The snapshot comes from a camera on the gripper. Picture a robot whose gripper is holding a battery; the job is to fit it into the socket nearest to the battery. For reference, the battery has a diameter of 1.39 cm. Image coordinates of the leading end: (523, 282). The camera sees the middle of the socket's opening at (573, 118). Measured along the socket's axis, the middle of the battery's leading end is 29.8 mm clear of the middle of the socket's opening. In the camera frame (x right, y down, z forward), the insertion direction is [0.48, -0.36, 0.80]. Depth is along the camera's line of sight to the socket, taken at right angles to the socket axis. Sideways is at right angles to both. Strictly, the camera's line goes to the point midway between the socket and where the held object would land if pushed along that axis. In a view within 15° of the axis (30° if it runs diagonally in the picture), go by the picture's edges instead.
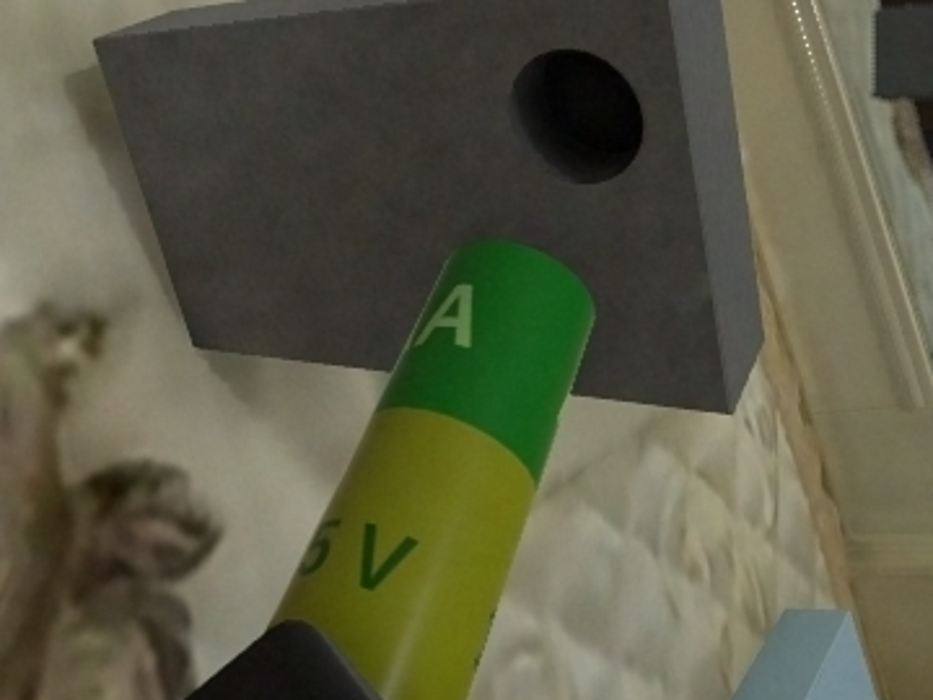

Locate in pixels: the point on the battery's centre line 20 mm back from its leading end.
(441, 482)
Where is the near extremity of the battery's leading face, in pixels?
(565, 250)
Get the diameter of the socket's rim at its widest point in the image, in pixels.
145
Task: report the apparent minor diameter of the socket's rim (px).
125
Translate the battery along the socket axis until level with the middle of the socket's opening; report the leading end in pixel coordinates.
(633, 157)
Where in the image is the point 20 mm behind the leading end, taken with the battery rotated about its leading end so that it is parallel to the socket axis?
(406, 414)
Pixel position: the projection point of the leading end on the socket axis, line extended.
(449, 230)
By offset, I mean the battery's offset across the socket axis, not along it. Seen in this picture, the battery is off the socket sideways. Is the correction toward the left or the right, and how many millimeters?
Toward the left, 8.1 mm
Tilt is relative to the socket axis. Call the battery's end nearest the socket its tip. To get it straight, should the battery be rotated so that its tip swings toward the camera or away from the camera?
Away from the camera
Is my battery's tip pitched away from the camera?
No.
